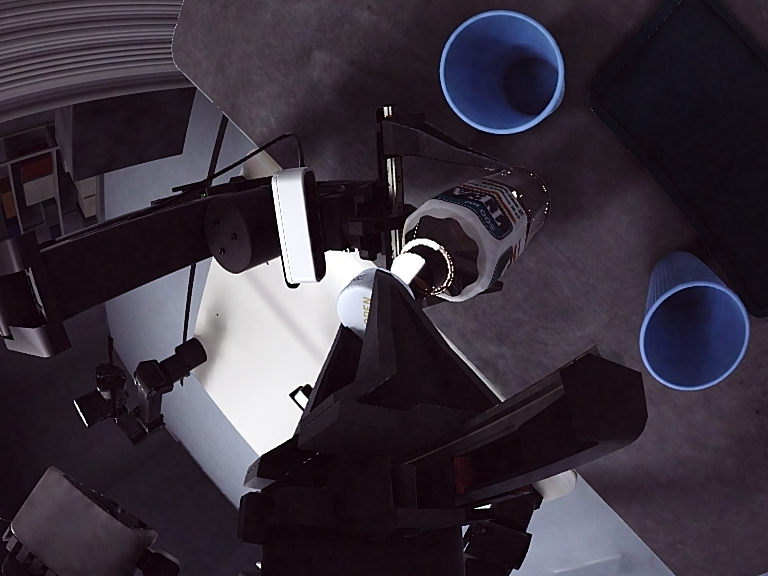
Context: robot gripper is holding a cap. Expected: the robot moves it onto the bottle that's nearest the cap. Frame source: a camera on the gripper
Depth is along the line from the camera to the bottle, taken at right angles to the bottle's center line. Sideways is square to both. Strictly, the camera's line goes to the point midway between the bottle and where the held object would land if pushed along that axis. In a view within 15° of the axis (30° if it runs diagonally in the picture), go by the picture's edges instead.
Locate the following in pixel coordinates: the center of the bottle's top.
(411, 276)

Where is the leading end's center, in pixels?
(383, 298)

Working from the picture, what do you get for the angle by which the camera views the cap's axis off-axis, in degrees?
42°

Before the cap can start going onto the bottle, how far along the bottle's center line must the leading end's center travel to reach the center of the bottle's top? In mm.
25.2 mm

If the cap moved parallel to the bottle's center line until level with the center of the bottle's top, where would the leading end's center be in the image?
(412, 277)
